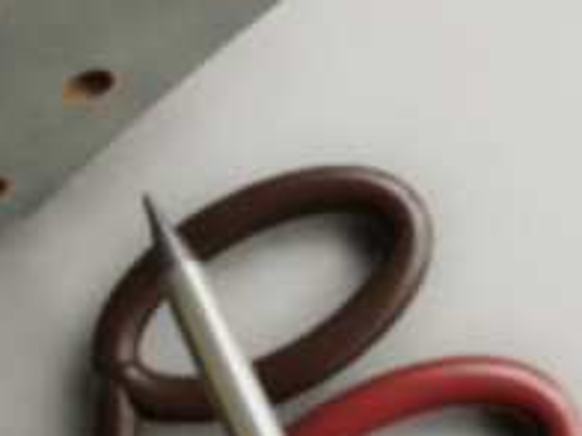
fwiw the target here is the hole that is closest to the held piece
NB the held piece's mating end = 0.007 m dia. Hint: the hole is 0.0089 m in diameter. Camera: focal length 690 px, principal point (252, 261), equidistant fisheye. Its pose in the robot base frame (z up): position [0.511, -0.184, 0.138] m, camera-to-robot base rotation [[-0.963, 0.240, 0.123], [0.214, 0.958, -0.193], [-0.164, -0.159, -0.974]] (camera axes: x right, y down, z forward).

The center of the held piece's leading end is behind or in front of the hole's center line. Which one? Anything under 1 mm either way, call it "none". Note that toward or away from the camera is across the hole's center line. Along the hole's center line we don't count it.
none
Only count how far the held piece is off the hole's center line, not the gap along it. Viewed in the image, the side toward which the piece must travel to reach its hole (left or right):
Left
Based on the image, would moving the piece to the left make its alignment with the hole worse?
No
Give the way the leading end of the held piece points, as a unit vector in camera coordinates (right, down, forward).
[-0.42, -0.87, 0.26]
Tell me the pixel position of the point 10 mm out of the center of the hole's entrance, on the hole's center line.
(108, 136)
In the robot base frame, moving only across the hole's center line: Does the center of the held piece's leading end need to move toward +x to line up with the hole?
yes
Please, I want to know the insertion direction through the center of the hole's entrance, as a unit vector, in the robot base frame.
[0.21, -0.98, 0.00]
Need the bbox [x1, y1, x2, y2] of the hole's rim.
[62, 69, 113, 102]
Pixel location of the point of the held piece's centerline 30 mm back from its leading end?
(225, 370)
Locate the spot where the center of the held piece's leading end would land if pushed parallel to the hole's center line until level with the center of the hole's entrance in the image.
(99, 82)
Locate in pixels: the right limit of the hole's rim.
(113, 76)
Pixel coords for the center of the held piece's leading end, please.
(145, 192)
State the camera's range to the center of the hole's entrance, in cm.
11.6 cm
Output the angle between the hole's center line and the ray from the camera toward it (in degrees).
58.9°
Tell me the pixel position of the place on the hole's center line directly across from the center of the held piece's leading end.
(133, 197)
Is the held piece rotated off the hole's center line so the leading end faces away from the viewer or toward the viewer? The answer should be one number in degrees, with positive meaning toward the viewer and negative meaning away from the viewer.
-3.0
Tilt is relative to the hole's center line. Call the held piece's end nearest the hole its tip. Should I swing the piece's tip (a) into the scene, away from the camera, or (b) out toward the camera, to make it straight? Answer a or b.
b
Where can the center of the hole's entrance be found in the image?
(88, 86)
